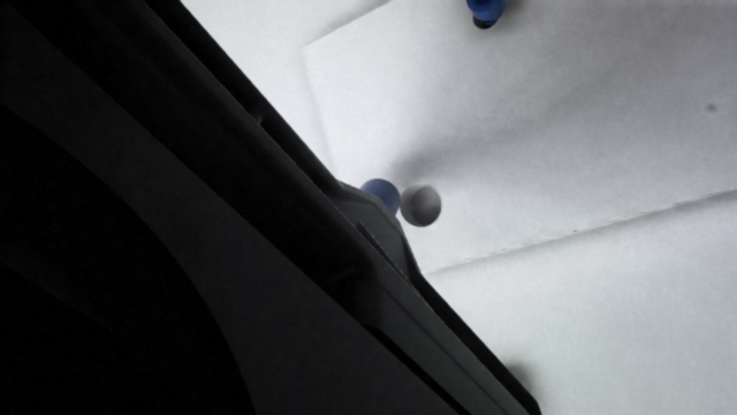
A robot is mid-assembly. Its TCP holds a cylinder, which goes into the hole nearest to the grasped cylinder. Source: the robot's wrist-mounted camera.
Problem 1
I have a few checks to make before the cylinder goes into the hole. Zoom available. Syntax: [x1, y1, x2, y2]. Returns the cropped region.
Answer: [310, 120, 460, 270]
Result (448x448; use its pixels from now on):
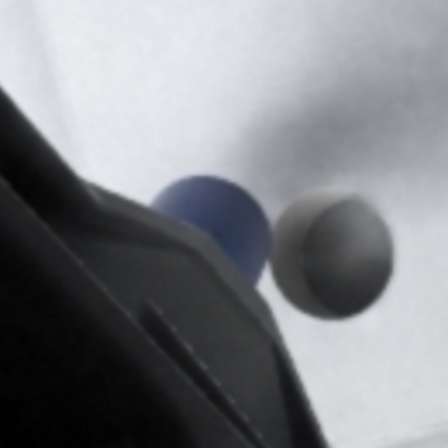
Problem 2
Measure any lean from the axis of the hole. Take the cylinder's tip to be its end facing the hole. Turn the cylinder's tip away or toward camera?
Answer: toward
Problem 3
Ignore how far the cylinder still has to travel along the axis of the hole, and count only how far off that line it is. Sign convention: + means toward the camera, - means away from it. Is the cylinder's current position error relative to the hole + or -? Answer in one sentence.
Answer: The error is -.
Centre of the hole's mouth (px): [330, 253]
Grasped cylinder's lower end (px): [206, 236]
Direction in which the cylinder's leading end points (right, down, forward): [0.20, -0.30, 0.93]
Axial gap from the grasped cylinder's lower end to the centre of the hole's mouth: 14.6 mm
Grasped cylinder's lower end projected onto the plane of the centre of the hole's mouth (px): [248, 240]
